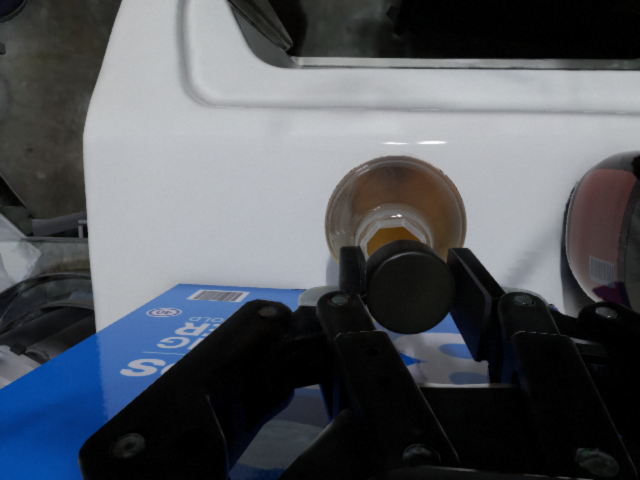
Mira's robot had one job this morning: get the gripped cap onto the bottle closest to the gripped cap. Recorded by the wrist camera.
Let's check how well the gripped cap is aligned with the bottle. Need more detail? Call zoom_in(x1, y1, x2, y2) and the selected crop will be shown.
zoom_in(290, 170, 510, 390)
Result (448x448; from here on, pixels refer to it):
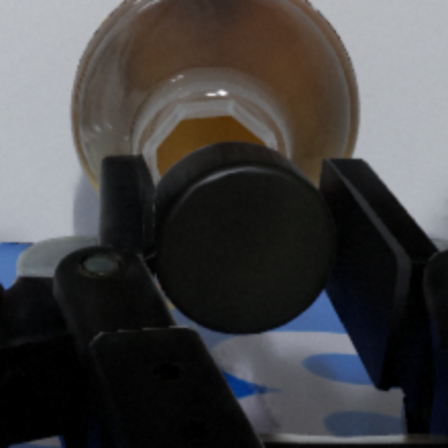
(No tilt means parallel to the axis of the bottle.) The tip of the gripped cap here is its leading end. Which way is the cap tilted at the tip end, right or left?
Left
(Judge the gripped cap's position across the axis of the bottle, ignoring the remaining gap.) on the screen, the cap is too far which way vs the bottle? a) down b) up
a
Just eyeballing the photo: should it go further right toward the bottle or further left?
It should go further left.
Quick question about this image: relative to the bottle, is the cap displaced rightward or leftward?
It's displaced rightward.
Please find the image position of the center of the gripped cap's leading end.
x=231, y=226
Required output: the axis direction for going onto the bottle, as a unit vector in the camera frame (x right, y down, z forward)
[0.16, -0.18, 0.97]
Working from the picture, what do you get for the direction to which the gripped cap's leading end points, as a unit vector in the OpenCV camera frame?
[-0.01, -0.21, 0.98]
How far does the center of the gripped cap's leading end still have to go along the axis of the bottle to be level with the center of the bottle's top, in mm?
Hard to tell from nearly end-on: roughly 0 to 11 mm. A look from the side would help.
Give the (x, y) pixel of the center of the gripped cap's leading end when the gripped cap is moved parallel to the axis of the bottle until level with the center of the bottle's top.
x=231, y=221
